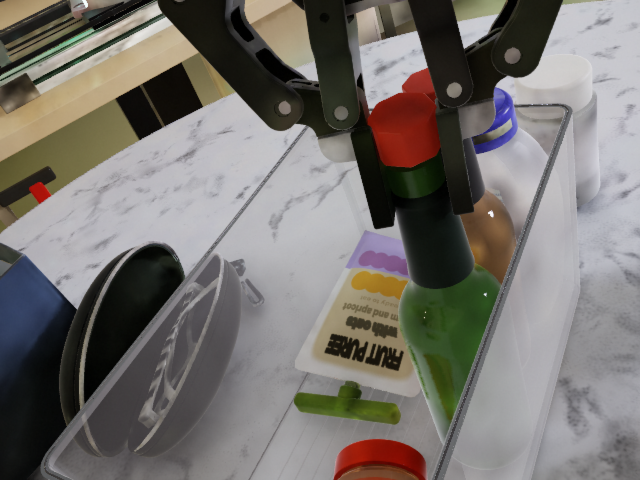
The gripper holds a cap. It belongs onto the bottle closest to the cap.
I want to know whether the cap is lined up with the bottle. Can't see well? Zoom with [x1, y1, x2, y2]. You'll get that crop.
[350, 80, 470, 200]
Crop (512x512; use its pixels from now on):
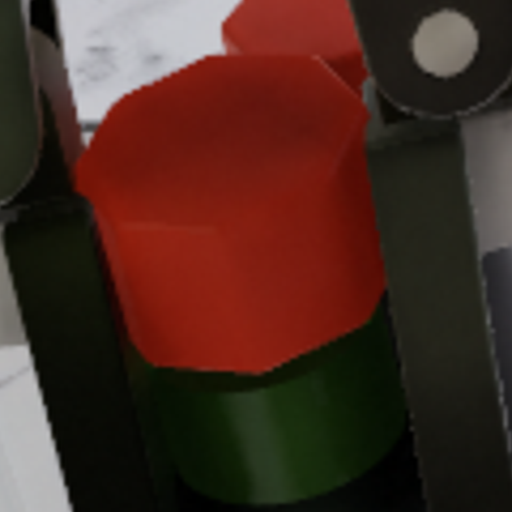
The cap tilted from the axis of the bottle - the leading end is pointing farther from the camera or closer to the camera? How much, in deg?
farther, 6 degrees
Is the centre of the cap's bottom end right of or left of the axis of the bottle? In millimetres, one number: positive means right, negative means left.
1
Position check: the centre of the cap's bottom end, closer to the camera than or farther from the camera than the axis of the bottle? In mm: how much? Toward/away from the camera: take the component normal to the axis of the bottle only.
0 mm
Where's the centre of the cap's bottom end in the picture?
(254, 276)
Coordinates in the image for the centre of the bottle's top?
(258, 319)
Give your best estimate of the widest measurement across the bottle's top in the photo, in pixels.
244 px
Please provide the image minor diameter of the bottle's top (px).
131 px
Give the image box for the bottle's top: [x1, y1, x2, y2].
[142, 250, 376, 393]
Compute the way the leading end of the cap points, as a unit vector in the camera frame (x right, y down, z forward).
[0.30, 0.66, 0.69]
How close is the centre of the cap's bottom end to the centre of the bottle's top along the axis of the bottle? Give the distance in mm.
4 mm
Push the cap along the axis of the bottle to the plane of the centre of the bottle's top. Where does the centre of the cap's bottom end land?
(265, 319)
